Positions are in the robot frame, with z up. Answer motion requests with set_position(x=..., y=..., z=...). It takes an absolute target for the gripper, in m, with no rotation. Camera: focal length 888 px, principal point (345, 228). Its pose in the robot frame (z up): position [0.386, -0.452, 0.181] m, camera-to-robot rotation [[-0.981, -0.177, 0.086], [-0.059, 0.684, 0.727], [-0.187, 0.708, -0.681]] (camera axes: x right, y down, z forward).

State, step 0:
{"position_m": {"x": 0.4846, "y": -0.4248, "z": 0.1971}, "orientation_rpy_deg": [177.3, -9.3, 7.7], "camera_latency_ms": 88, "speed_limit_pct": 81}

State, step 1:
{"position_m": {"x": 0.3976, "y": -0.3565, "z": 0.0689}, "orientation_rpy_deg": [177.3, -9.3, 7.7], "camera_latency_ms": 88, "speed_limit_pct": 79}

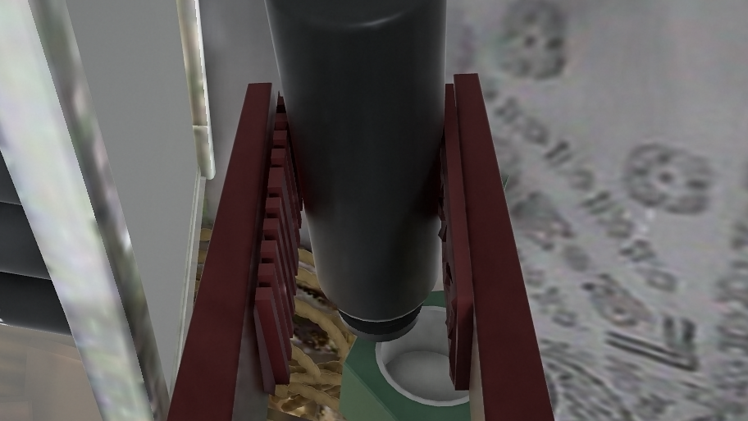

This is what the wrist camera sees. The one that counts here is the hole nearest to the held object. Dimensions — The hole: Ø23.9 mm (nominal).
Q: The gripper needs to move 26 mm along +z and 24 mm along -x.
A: set_position(x=0.3736, y=-0.3565, z=0.0949)
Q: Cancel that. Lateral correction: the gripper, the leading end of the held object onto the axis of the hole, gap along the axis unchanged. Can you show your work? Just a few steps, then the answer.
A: Now at {"x": 0.3976, "y": -0.3565, "z": 0.0689}
Move by {"x": -0.0132, "y": 0.0000, "z": -0.0029}
x: 0.3976 - 0.0132 = 0.3844
y: -0.3565 + 0.0000 = -0.3565
z: 0.0689 - 0.0029 = 0.0660
Answer: set_position(x=0.3844, y=-0.3565, z=0.0660)
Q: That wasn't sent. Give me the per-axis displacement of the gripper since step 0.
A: {"x": -0.0870, "y": 0.0683, "z": -0.1282}
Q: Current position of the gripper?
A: {"x": 0.3976, "y": -0.3565, "z": 0.0689}
